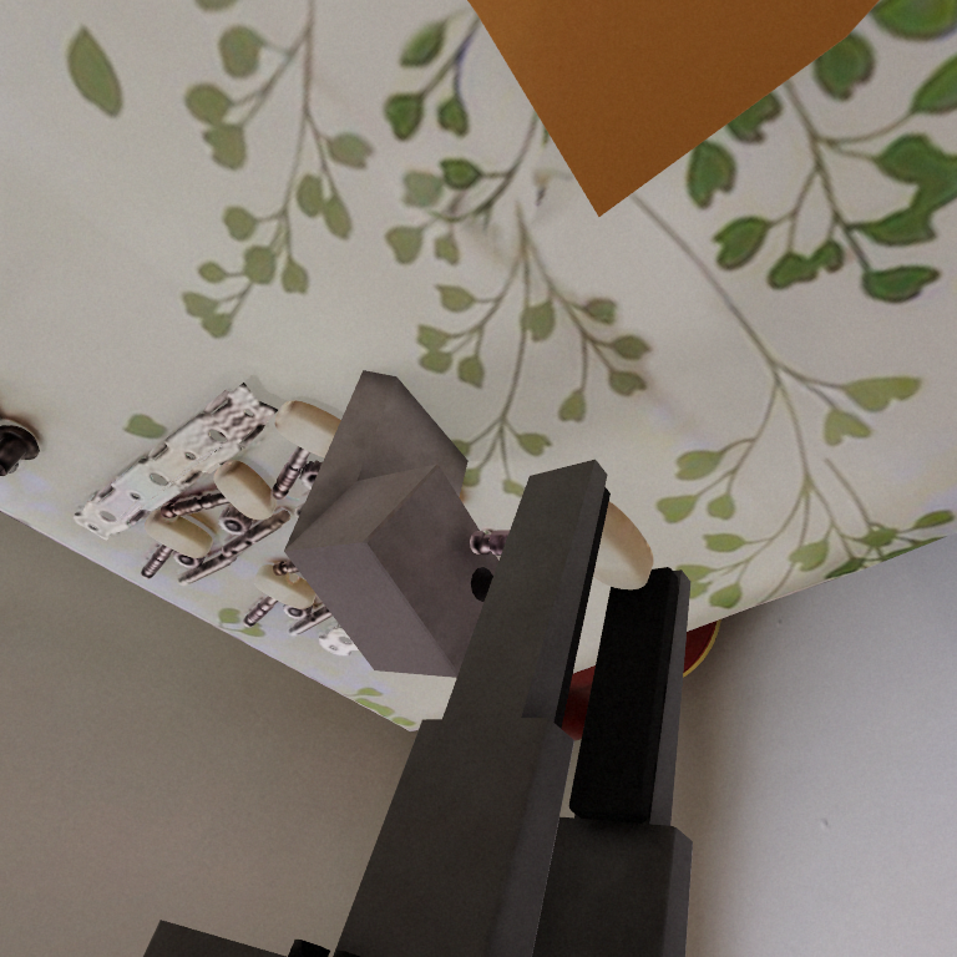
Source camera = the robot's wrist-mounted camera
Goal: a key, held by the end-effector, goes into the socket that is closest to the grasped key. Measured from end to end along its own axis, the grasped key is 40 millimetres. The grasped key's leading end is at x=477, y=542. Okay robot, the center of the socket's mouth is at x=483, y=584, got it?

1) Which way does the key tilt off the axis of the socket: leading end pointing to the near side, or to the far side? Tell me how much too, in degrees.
near side, 1°
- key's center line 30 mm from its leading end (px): x=594, y=542
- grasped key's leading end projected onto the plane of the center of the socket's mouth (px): x=475, y=542
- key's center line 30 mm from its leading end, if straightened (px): x=592, y=531
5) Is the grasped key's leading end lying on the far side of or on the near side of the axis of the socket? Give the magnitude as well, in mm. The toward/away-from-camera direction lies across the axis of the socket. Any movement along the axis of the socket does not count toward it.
near side, 2 mm
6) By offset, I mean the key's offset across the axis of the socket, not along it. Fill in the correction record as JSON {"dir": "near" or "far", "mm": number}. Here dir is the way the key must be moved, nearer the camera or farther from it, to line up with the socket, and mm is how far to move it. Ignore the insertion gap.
{"dir": "far", "mm": 2}
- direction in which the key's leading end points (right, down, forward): [-0.71, 0.06, 0.70]
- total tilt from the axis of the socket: 4°
